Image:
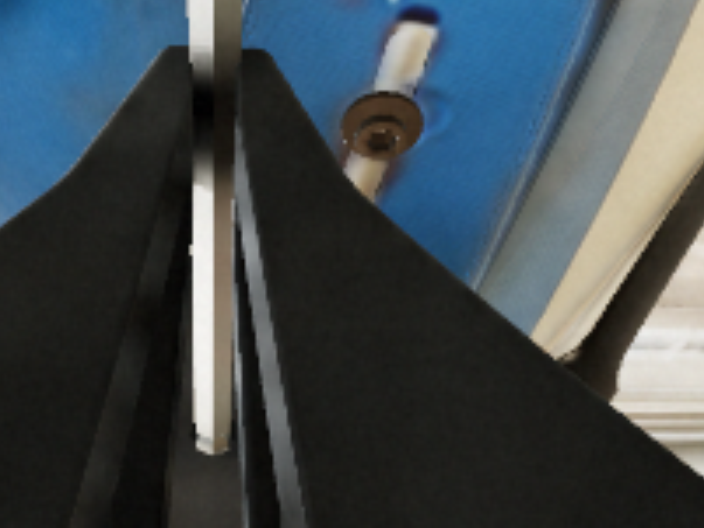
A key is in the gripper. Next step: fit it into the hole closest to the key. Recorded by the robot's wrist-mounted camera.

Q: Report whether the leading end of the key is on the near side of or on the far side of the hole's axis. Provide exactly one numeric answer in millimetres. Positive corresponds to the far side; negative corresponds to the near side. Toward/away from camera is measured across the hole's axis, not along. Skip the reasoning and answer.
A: -3.4

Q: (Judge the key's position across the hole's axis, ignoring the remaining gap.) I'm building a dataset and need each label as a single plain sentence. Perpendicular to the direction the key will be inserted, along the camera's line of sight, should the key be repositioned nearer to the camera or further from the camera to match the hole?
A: It should be repositioned further from the camera.

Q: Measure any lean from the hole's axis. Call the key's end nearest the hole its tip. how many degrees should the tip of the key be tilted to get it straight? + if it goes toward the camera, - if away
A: +9°

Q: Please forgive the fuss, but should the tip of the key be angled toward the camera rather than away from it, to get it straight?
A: Yes
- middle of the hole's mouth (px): (213, 429)
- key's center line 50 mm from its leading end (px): (213, 266)

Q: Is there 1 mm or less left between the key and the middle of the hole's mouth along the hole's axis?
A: yes
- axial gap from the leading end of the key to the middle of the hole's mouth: 0.5 mm
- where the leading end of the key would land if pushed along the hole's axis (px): (213, 446)
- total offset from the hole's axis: 3.4 mm
